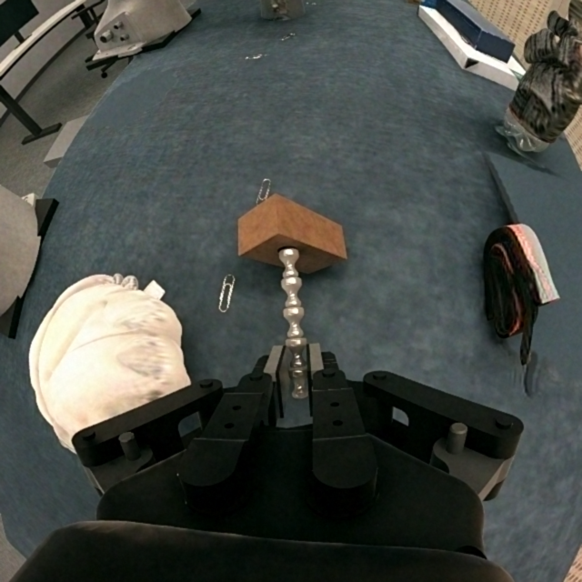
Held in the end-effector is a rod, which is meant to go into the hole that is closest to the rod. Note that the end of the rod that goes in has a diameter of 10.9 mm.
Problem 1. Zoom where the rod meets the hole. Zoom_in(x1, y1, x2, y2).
zoom_in(230, 200, 340, 310)
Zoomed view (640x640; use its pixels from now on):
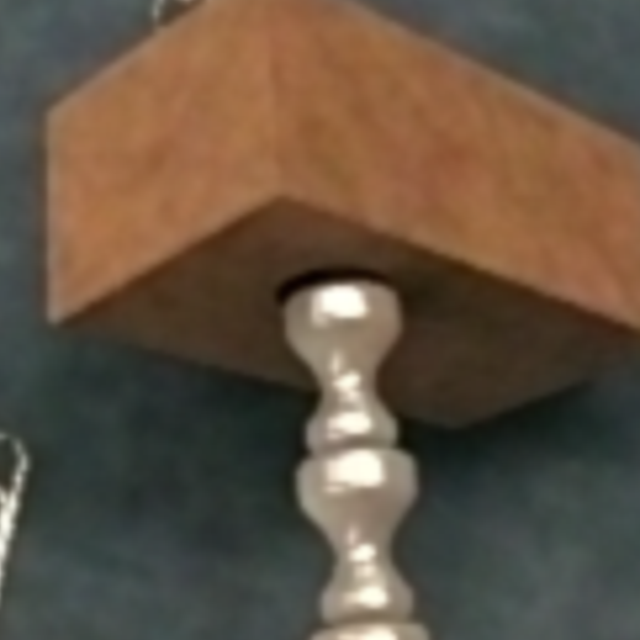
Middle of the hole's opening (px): [333, 291]
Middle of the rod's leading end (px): [340, 296]
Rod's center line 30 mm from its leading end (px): [365, 607]
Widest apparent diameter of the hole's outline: 118 px
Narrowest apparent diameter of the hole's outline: 48 px
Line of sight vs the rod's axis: 72°
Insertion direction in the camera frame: [-0.08, -0.96, 0.27]
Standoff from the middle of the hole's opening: 2.3 mm
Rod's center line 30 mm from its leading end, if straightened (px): [367, 601]
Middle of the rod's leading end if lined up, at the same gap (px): [335, 313]
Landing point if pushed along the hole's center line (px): [338, 274]

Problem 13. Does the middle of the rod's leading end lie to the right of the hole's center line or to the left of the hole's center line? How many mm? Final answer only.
Right, 0.6 mm

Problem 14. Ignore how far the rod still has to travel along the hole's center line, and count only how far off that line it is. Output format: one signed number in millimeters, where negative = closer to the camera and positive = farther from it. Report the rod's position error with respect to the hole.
-3.9

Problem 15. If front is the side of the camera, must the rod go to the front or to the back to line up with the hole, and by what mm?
To the back, 3.9 mm.

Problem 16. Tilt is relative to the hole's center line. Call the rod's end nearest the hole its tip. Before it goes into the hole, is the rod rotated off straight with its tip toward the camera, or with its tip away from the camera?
It's rotated with its tip toward the camera.

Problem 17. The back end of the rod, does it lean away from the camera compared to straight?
Yes
